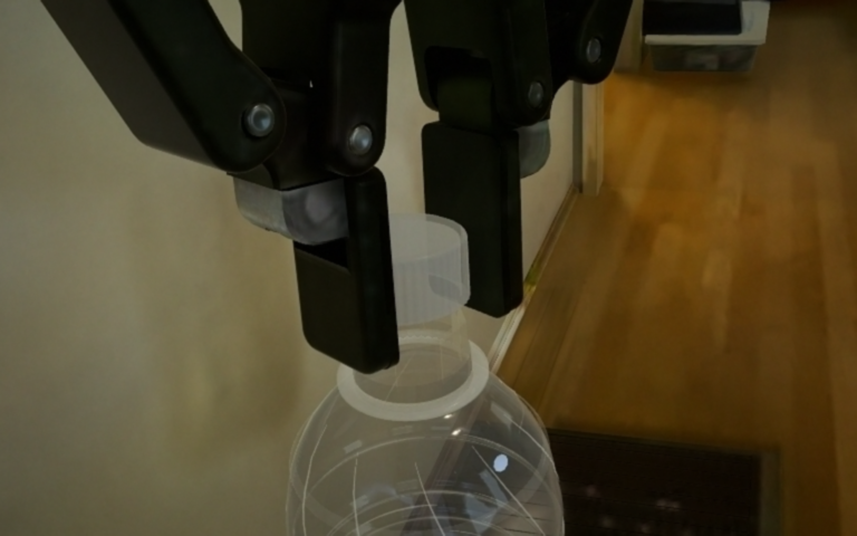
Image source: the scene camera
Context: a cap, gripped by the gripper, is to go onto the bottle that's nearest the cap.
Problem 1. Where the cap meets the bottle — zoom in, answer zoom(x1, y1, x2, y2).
zoom(320, 180, 530, 390)
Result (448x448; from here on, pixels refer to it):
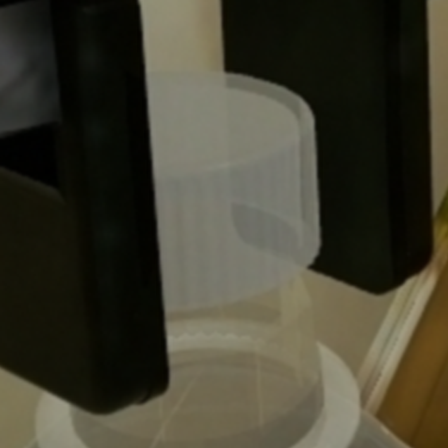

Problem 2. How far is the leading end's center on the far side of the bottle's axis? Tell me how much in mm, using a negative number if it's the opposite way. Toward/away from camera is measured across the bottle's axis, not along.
1.5

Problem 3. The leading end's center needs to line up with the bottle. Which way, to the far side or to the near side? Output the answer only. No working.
Near side

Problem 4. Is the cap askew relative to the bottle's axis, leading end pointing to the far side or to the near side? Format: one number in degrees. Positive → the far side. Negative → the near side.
-7

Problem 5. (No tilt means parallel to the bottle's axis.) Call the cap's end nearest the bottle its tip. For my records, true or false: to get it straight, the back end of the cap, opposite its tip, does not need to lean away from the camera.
True

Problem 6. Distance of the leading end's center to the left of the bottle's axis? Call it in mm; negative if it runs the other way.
1.6
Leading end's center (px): (166, 248)
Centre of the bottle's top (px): (188, 295)
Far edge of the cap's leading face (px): (161, 192)
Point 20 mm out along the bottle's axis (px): (171, 106)
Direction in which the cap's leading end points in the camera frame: [0.04, 0.93, 0.36]
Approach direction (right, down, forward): [0.06, 0.88, 0.47]
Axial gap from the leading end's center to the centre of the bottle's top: 4.5 mm
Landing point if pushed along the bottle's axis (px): (170, 289)
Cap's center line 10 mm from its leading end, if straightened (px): (157, 155)
